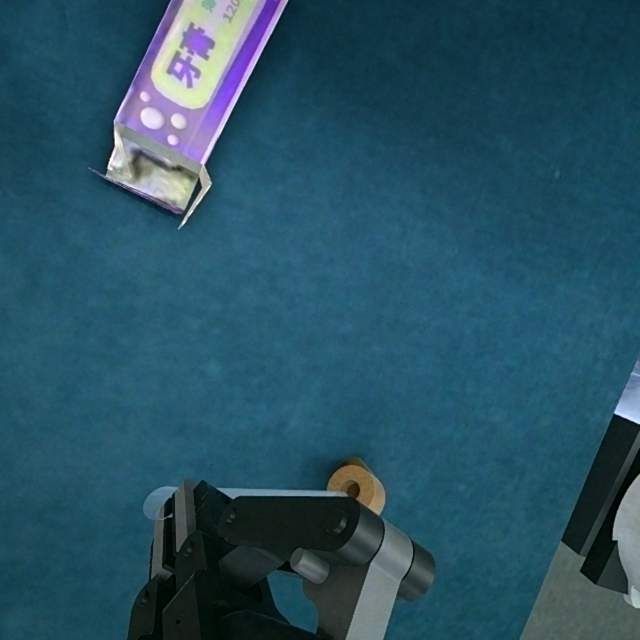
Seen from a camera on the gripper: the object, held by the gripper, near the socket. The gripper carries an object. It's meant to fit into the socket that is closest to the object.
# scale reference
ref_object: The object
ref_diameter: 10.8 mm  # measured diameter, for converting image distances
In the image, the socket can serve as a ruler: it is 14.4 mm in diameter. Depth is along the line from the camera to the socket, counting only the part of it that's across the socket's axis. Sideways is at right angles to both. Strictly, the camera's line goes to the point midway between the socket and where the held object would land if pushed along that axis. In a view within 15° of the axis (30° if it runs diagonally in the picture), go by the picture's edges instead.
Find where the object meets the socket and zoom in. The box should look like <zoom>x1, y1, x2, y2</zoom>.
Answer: <zoom>300, 470, 410, 580</zoom>
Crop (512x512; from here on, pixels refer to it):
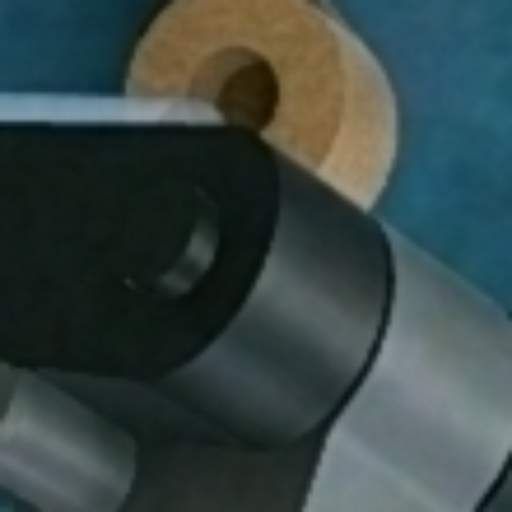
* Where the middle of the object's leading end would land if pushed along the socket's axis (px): (263,182)
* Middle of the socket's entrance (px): (233,94)
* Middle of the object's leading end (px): (190,140)
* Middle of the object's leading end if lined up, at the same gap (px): (159,46)
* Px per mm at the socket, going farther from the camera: 6.3
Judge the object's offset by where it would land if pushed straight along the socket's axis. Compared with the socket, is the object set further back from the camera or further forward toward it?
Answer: Further forward
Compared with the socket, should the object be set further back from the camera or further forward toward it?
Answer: Further back
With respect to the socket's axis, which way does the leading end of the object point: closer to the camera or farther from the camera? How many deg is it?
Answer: Unclear from this view: probably between 4 degrees closer and 35 degrees farther. I'd look again from closer, or from another side.
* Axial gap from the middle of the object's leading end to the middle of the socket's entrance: 31.8 mm
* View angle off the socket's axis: 22 degrees
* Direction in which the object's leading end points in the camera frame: [0.38, 0.29, 0.88]
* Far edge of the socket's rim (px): (194,71)
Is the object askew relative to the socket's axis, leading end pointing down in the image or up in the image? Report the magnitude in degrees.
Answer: Unclear from this view: somewhere between 14 degrees up and 25 degrees down. I'd look again from closer, or from another side.
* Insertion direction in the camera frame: [0.37, 0.46, 0.81]
